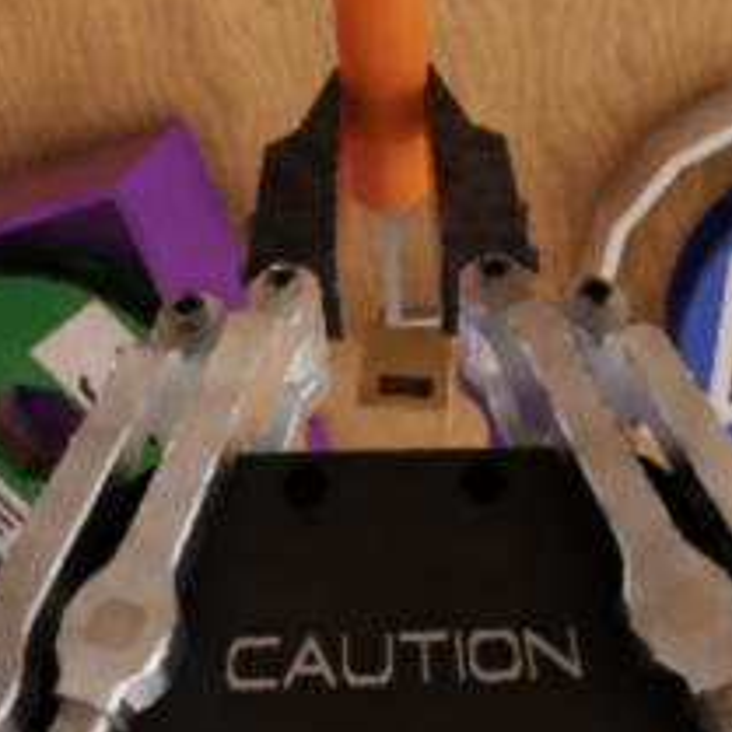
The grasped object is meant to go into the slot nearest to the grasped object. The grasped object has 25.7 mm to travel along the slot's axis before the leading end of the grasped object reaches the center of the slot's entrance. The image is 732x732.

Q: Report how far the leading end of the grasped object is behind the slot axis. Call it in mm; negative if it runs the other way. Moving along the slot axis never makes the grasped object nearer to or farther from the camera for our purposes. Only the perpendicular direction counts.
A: 2.9
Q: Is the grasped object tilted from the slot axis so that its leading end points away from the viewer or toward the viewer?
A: Away
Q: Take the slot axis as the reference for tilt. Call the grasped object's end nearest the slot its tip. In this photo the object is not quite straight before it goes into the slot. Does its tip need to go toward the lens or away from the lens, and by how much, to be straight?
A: Toward the lens, 2.3°
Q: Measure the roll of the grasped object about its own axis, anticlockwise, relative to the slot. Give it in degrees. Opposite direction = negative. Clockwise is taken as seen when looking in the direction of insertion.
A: 7.5
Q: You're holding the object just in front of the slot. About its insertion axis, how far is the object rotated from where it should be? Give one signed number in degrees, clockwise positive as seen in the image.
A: -7.5°
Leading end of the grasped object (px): [412, 318]
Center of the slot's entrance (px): [404, 386]
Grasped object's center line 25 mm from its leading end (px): [411, 255]
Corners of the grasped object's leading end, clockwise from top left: [385, 311], [438, 308], [440, 325], [386, 327]
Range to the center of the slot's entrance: 24.3 cm
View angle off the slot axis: 33.5°
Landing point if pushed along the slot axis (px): [414, 376]
